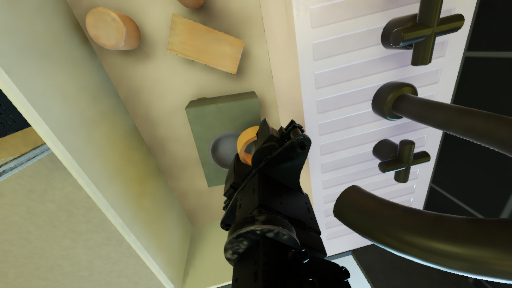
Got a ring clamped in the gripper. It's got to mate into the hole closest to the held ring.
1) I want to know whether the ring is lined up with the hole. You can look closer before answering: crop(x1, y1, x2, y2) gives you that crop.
crop(170, 70, 340, 240)
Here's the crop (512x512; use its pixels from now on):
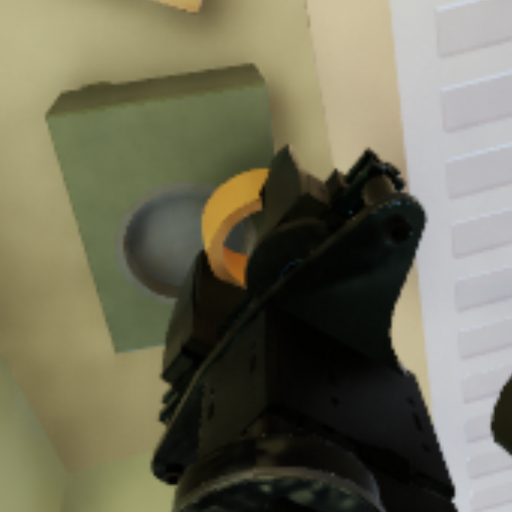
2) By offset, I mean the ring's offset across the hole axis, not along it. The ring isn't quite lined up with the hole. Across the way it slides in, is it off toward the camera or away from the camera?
toward
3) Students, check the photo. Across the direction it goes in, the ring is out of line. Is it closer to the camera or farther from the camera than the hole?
Closer
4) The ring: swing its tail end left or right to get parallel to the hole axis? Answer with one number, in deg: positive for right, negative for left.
-4
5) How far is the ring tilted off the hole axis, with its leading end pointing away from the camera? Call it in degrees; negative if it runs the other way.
-12
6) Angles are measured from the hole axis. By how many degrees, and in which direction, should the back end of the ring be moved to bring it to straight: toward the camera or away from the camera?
12°, toward the camera
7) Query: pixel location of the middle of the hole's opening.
[186, 247]
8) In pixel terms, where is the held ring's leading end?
[260, 219]
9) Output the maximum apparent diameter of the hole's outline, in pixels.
125 px
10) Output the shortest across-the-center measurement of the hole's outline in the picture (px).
108 px
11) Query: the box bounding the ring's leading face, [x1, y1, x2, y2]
[201, 168, 317, 264]
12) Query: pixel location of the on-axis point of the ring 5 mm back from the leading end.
[263, 228]
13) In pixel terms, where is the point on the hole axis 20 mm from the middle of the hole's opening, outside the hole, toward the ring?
[188, 275]
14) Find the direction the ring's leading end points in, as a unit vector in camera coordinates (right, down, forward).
[-0.22, -0.59, 0.77]
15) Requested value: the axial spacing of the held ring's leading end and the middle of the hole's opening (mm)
10.1 mm
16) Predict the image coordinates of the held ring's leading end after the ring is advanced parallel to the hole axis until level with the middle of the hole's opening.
[256, 207]
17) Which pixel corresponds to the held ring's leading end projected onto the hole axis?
[187, 260]
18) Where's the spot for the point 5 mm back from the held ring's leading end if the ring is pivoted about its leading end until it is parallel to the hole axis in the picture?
[262, 225]
